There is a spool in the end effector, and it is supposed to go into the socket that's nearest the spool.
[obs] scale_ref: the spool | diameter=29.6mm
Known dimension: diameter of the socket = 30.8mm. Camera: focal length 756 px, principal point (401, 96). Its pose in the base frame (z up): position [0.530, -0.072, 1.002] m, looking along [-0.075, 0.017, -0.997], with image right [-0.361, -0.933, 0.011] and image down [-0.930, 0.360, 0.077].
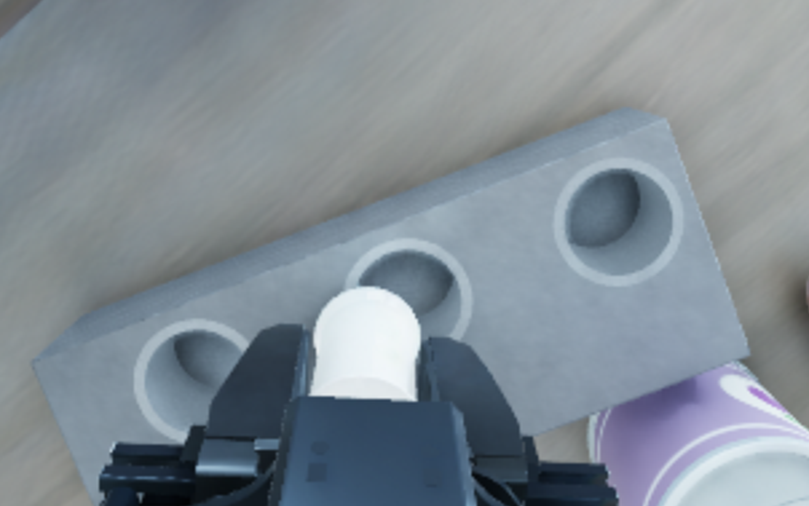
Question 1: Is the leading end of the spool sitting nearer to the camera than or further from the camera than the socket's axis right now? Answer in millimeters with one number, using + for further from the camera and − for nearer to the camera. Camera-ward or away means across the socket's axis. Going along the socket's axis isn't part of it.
+9.5
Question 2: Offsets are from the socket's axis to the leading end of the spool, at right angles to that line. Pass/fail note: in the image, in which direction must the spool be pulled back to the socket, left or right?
Right
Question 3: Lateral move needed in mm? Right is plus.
11.2 mm
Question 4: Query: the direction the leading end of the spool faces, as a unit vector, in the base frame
[0.07, -0.02, -1.00]
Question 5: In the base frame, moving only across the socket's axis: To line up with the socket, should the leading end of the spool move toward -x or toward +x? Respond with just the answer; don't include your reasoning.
+x
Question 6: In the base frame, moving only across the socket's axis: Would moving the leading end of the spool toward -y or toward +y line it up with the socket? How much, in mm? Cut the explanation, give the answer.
-y, 14.0 mm
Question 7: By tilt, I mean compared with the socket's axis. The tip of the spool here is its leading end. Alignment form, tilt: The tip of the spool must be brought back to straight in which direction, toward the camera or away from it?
The tip must be brought back 4.3° away from the camera.
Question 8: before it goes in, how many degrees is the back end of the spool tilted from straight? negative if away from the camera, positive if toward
-4.3°
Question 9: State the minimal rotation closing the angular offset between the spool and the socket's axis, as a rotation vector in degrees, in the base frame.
[1, 4, 0]
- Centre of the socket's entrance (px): (407, 302)
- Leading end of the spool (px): (367, 336)
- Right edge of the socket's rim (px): (461, 303)
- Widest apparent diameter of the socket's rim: 109 px
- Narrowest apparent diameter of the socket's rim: 105 px
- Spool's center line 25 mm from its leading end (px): (364, 382)
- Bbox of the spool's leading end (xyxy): [315, 286, 419, 385]
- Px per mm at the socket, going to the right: 3.5
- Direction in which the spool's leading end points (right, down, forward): [-0.01, -0.15, 0.99]
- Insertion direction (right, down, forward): [-0.01, -0.08, 1.00]
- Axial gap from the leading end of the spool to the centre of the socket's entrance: 1.4 mm
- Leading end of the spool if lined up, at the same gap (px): (407, 304)
